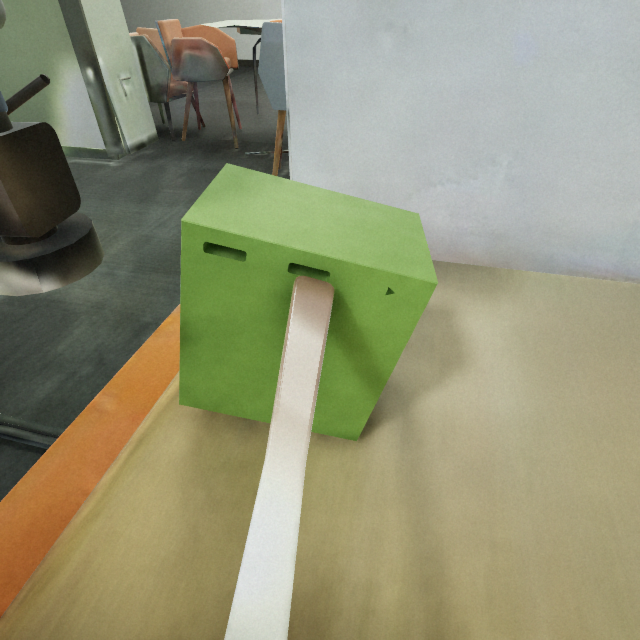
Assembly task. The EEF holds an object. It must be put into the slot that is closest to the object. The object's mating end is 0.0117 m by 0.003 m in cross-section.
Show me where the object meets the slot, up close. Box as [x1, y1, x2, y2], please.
[220, 230, 390, 400]
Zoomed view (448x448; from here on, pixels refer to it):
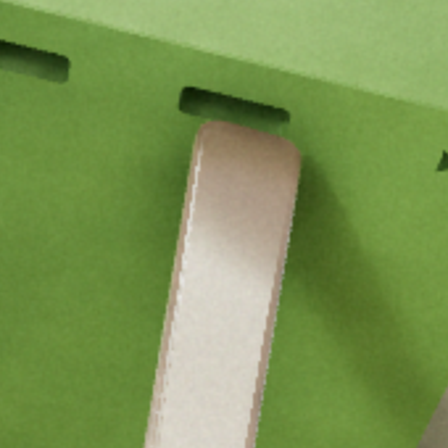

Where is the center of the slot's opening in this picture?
[234, 111]

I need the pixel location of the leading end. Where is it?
[250, 137]

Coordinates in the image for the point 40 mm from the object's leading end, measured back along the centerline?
[206, 400]

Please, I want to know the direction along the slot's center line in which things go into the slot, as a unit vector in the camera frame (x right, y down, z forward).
[0.08, -0.63, 0.78]

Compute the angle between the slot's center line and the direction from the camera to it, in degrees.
33°

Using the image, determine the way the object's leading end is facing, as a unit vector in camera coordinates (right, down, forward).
[0.08, -0.60, 0.79]

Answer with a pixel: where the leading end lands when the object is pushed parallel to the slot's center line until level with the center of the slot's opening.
[251, 131]

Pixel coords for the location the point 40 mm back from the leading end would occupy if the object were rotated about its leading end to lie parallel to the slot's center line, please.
[207, 410]

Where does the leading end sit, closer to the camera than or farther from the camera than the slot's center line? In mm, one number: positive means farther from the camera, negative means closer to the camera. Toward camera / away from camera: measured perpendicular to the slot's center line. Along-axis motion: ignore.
2.2

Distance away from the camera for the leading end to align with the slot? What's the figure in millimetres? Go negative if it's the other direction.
-2.2

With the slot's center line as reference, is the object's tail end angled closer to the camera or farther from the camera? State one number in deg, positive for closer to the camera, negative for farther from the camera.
2

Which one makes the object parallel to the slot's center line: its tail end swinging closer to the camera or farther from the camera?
farther

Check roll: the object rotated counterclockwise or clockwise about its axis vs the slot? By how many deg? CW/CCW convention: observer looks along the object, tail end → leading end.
clockwise, 2°

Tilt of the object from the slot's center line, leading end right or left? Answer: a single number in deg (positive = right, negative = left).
0

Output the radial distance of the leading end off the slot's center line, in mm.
3.1 mm
